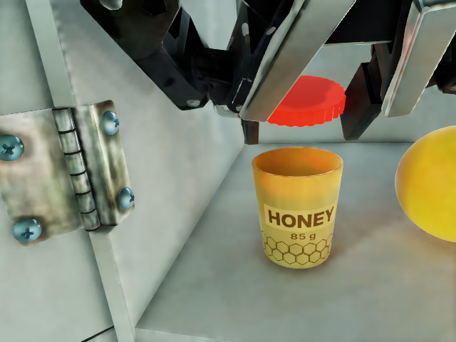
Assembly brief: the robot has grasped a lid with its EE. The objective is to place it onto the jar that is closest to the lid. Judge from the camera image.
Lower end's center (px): [296, 105]
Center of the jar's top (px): [296, 160]
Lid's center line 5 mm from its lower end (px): [296, 96]
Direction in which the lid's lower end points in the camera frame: [0.08, 0.80, 0.59]
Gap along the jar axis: 23.7 mm
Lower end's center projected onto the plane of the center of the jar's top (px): [296, 146]
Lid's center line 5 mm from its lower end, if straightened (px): [296, 95]

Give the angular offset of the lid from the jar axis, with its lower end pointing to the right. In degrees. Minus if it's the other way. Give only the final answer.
-2

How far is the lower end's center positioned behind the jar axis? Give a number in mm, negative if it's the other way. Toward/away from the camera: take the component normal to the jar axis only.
+22.7

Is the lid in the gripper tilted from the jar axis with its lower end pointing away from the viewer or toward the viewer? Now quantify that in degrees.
15 deg away
